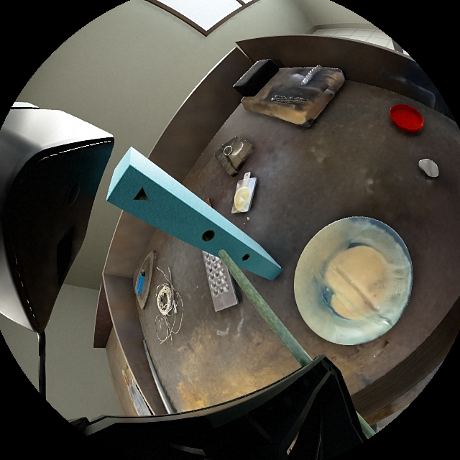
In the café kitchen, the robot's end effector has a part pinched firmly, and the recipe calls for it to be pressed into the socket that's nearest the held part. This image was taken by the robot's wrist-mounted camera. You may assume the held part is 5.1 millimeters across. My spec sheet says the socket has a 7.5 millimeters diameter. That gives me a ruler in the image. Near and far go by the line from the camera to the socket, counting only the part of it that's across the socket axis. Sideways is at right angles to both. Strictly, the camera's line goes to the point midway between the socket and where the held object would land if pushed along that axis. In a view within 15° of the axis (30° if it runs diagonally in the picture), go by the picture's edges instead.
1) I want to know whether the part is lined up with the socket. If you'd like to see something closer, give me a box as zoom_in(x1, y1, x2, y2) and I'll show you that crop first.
zoom_in(170, 190, 270, 290)
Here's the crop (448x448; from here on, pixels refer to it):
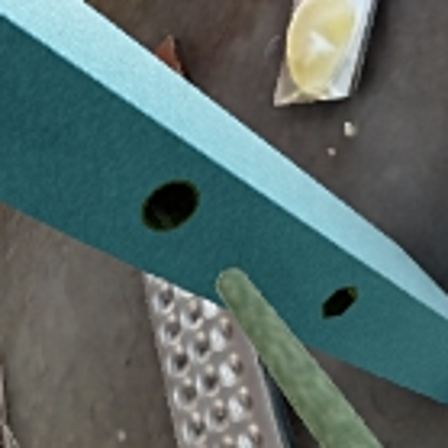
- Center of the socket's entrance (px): [170, 206]
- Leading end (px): [225, 275]
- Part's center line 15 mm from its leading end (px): [288, 361]
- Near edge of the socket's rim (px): [159, 189]
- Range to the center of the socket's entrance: 10.4 cm
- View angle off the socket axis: 46°
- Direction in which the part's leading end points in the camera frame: [-0.51, -0.59, 0.63]
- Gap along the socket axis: 13 mm
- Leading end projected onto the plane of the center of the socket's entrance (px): [180, 211]

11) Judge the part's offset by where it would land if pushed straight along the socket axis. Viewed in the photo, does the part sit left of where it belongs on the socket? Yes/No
No

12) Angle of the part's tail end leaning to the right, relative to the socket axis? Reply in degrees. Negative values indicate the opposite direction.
0

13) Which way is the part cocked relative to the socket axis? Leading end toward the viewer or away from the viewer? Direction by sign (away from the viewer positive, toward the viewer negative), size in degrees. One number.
-3

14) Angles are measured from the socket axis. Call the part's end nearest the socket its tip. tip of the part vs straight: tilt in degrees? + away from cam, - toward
-3°

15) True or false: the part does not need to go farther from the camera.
True

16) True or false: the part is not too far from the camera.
False
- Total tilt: 3°
